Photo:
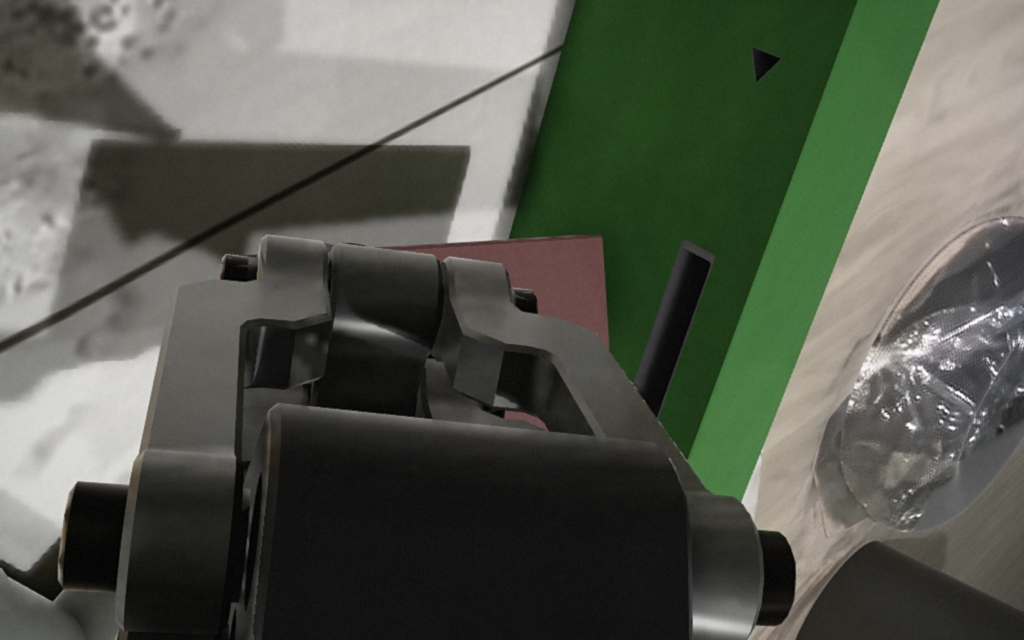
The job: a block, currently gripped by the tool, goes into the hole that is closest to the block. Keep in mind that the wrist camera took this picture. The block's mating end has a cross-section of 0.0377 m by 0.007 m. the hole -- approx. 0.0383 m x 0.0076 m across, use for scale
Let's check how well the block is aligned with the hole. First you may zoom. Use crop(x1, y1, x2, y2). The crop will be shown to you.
crop(380, 180, 780, 580)
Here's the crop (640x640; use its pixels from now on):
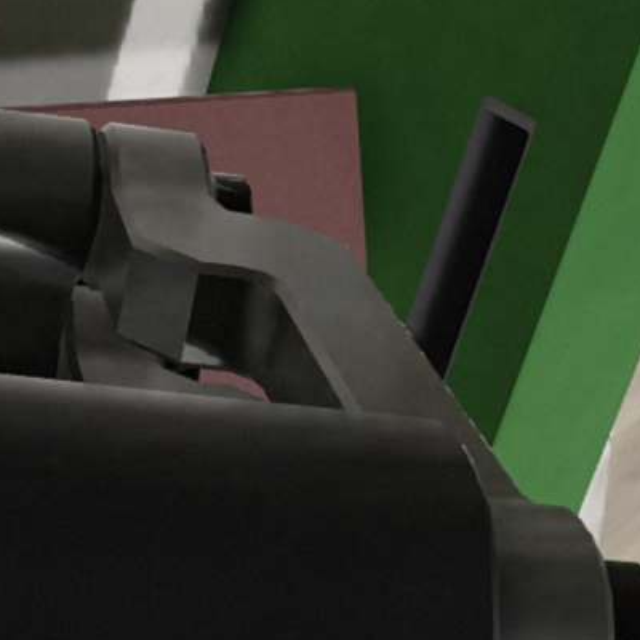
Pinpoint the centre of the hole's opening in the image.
[459, 256]
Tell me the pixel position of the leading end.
[344, 233]
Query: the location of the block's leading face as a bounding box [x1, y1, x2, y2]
[313, 86, 375, 379]
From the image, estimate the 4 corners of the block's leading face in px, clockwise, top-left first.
[313, 87], [358, 86], [375, 379], [330, 375]
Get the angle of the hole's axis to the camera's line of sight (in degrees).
35°
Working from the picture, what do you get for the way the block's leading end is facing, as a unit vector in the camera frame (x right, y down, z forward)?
[0.66, -0.12, 0.74]
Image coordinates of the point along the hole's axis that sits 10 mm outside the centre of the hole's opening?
[412, 266]
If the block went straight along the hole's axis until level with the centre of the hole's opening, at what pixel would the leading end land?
[419, 218]
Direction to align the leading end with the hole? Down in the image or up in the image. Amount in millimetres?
down, 6 mm
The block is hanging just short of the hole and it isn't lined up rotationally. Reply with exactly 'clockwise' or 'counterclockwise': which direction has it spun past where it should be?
counterclockwise
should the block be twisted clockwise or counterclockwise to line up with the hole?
clockwise
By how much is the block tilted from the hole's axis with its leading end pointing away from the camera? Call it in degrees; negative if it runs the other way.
0
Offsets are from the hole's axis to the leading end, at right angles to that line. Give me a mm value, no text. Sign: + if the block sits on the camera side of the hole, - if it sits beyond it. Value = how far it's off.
-5
